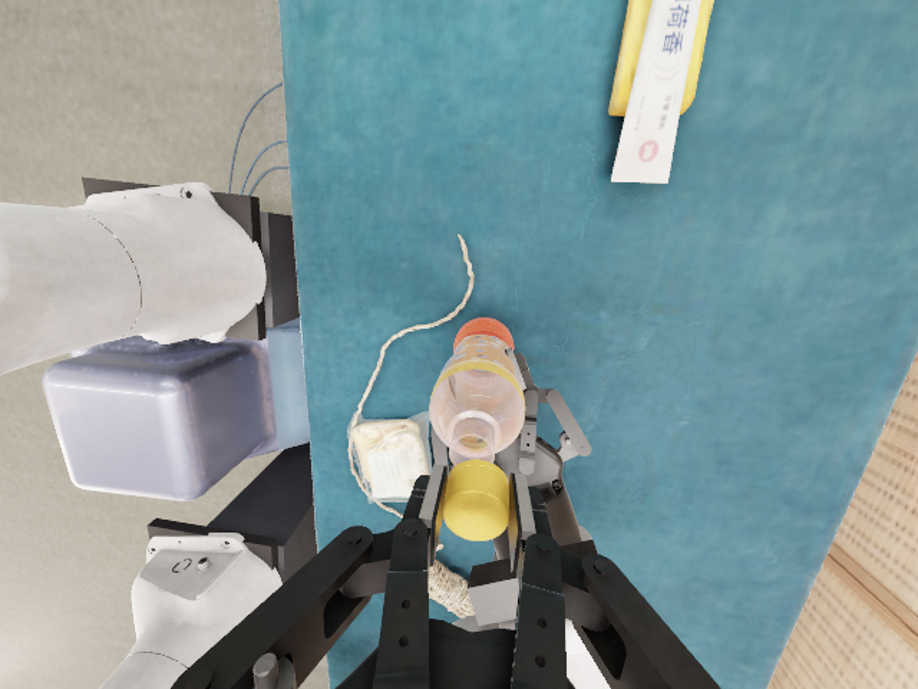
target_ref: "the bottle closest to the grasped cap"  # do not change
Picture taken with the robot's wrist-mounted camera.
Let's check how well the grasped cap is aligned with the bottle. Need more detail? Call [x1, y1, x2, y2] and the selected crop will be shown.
[430, 410, 580, 560]
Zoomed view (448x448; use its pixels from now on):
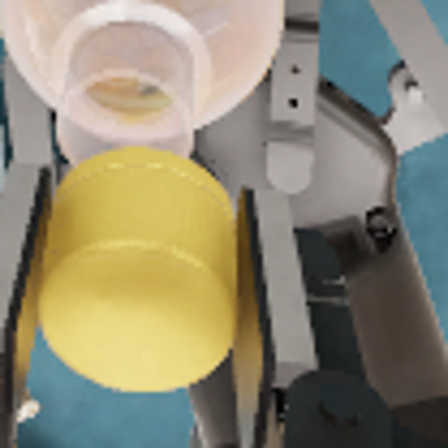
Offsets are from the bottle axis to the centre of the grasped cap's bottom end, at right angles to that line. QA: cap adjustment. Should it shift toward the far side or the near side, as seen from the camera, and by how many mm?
Near side, 4 mm
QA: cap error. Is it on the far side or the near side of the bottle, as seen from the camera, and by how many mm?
Far side, 4 mm
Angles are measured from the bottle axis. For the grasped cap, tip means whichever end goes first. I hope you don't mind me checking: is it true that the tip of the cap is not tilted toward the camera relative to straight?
No
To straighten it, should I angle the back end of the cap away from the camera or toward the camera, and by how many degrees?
Toward the camera, 5 degrees
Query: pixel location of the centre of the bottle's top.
[124, 131]
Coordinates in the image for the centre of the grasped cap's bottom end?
[142, 222]
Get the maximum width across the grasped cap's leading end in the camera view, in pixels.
185
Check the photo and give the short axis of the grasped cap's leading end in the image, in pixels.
144
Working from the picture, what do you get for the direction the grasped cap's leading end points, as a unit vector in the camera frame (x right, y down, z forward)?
[0.10, -0.36, 0.93]
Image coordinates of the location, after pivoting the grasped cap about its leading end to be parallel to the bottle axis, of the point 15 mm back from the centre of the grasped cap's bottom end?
[138, 288]
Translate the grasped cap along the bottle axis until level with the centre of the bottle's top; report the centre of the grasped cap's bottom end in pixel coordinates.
[146, 152]
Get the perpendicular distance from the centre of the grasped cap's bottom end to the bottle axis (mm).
6
